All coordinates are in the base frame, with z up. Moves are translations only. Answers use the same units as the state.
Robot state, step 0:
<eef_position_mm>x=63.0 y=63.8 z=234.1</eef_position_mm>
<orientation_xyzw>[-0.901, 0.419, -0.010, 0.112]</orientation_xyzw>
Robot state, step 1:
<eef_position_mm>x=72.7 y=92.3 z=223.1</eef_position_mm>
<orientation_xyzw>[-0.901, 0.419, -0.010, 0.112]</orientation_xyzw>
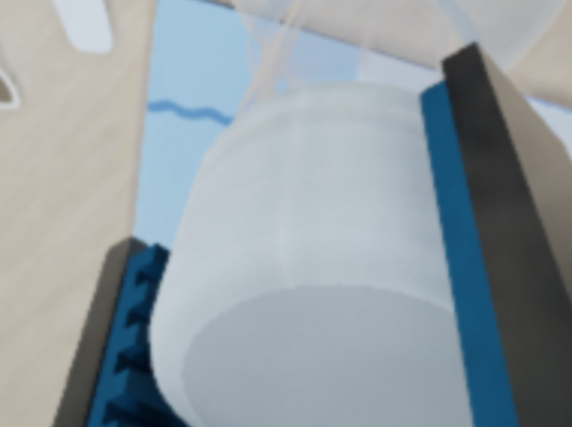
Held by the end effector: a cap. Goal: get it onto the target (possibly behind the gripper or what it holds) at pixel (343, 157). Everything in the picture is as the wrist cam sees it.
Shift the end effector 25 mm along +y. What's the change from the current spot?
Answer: x=0.0 y=25.0 z=0.0

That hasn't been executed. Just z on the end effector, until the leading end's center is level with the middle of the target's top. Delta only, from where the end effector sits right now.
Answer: x=0.0 y=0.0 z=-5.0

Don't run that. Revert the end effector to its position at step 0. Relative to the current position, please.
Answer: x=-9.7 y=-28.5 z=11.0
